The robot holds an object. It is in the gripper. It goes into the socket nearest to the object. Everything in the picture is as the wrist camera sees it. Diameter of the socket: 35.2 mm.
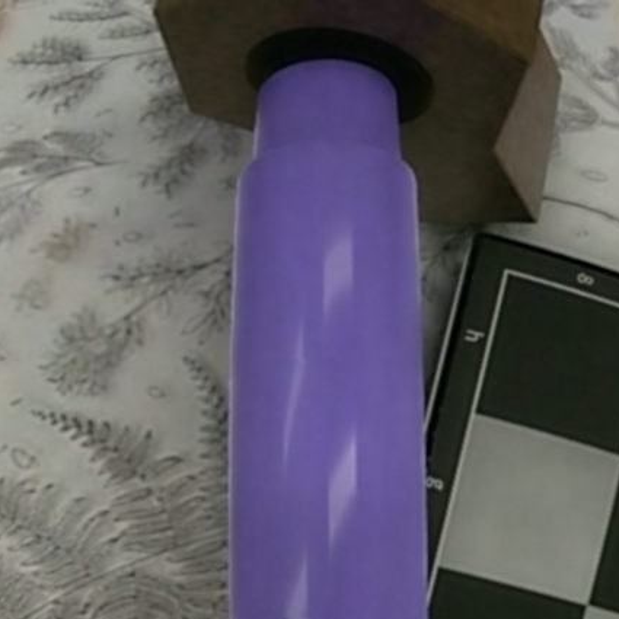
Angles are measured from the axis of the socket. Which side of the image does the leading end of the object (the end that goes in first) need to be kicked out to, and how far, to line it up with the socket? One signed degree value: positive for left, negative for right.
-11°

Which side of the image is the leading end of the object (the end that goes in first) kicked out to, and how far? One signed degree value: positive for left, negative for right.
11°

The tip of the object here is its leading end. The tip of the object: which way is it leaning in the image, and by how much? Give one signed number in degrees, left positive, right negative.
11°

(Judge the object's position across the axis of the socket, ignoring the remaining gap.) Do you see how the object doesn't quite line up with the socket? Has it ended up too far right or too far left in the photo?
It's ended up too far left.

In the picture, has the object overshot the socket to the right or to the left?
It has overshot to the left.

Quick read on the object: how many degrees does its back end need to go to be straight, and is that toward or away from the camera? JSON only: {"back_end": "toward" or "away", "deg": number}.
{"back_end": "away", "deg": 3}

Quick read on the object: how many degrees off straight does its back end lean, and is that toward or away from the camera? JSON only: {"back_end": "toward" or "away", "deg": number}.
{"back_end": "toward", "deg": 3}

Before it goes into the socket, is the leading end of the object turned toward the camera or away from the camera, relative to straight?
away
